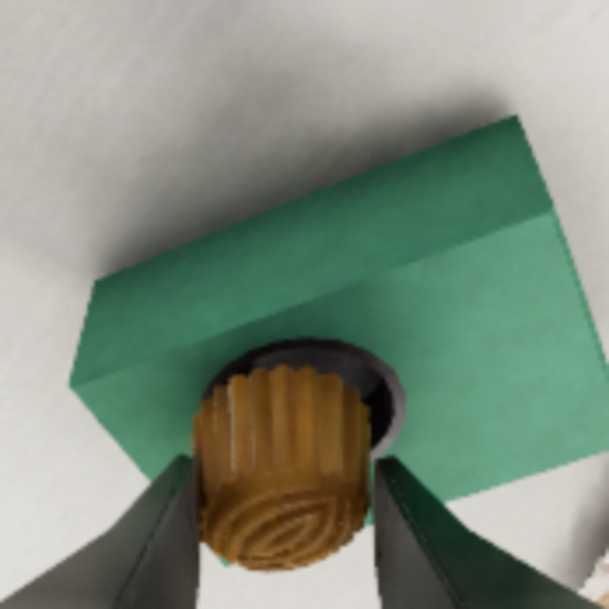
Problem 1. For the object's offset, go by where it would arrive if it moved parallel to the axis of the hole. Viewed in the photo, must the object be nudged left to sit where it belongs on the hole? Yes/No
No
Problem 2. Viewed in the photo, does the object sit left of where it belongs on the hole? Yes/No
Yes
